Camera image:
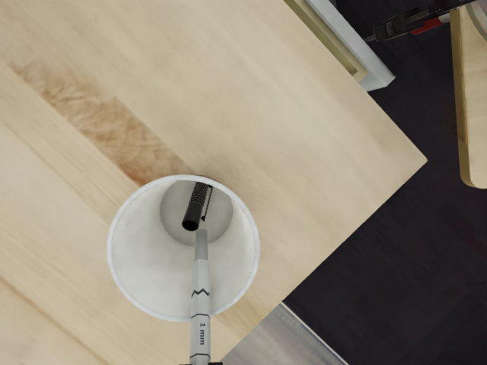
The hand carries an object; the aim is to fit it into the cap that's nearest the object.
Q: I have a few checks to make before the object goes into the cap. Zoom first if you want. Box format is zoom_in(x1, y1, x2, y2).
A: zoom_in(160, 180, 260, 280)
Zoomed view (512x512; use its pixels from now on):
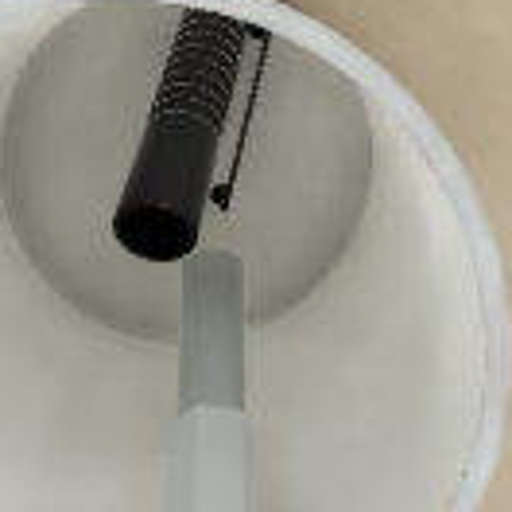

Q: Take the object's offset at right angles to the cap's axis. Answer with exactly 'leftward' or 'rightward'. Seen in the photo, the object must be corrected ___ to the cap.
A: leftward

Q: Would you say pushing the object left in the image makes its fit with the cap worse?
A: No

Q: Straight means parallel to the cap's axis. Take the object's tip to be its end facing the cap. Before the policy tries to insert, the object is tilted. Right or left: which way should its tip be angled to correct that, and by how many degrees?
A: Right, 10 degrees

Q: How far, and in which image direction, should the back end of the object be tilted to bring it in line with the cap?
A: 10° to the left

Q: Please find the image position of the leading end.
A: (213, 271)

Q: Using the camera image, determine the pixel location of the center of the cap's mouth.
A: (154, 232)

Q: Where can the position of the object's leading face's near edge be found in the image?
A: (219, 249)

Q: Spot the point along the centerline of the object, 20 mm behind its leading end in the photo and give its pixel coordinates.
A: (211, 388)

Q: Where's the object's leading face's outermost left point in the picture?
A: (180, 267)

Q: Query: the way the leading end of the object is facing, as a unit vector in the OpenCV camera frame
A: [-0.08, -0.65, 0.76]

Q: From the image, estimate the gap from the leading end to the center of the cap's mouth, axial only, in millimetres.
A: 6.2 mm

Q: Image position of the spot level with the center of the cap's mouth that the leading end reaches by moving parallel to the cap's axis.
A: (221, 238)
